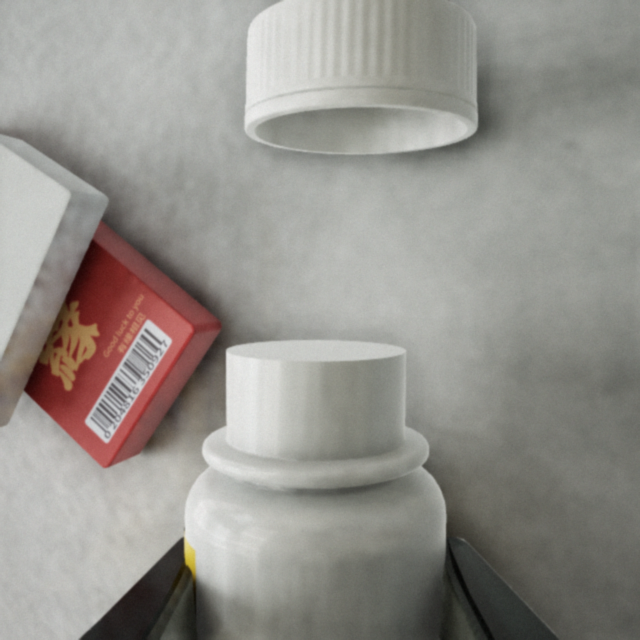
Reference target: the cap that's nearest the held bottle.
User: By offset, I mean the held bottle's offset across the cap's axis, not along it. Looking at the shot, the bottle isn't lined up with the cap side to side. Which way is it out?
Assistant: Left
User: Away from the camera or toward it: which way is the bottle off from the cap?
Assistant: toward
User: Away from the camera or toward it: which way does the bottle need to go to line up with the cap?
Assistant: away
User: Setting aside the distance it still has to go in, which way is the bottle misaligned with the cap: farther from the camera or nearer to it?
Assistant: Nearer
